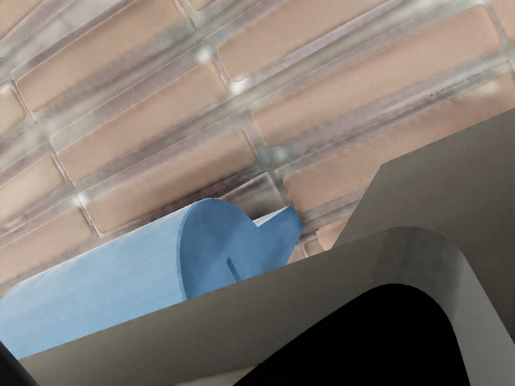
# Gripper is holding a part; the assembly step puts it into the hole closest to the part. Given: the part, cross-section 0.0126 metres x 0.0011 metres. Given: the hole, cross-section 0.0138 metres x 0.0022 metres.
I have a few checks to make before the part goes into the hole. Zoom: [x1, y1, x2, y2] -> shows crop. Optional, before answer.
[150, 196, 340, 386]
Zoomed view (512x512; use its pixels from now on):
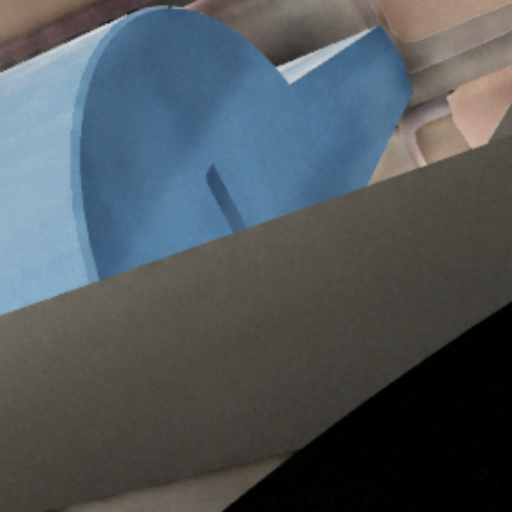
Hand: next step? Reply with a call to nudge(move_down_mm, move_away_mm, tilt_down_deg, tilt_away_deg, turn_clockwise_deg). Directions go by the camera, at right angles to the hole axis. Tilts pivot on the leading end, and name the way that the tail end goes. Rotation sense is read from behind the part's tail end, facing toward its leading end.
nudge(-0.3, 2.0, 0, 6, 12)
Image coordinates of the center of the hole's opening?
(245, 240)
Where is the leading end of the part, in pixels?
(479, 161)
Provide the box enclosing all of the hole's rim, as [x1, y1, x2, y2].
[206, 165, 288, 310]
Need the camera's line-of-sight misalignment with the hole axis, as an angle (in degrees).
59°
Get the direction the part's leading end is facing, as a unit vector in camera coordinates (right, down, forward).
[-0.77, 0.35, 0.54]
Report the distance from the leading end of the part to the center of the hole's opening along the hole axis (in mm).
23 mm
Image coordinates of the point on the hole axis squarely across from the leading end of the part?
(487, 154)
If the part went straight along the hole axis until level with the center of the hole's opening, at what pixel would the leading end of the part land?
(234, 248)
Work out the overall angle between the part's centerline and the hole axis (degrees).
6°
